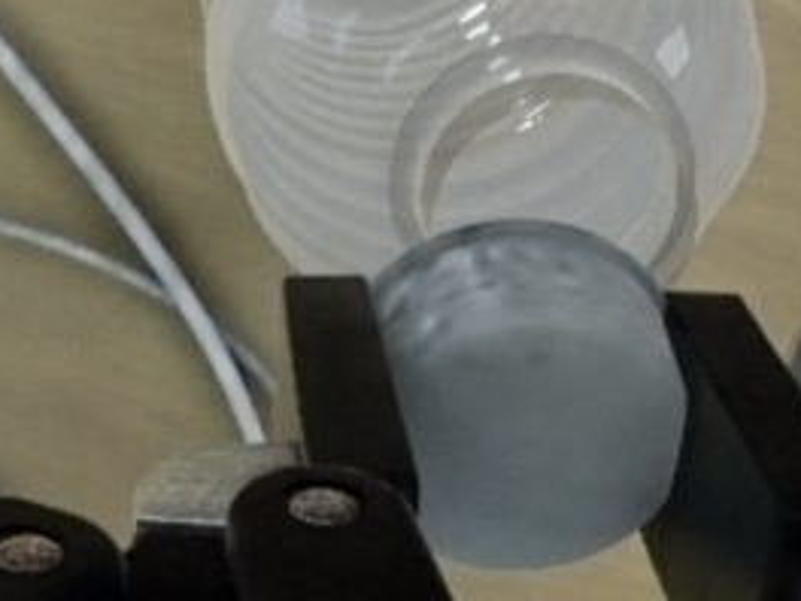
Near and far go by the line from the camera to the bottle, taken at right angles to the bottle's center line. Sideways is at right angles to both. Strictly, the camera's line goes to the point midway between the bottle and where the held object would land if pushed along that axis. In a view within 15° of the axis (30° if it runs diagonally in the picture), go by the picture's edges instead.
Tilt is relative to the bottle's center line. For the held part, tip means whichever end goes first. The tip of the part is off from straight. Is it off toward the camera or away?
toward
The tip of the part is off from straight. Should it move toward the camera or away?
away
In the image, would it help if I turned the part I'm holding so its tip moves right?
No
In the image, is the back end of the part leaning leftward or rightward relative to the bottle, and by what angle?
Leftward, 4.8°
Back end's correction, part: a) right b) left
a
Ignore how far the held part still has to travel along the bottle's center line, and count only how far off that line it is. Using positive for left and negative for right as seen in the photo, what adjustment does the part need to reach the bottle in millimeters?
-10 mm
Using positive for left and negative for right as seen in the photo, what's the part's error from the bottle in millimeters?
+10 mm
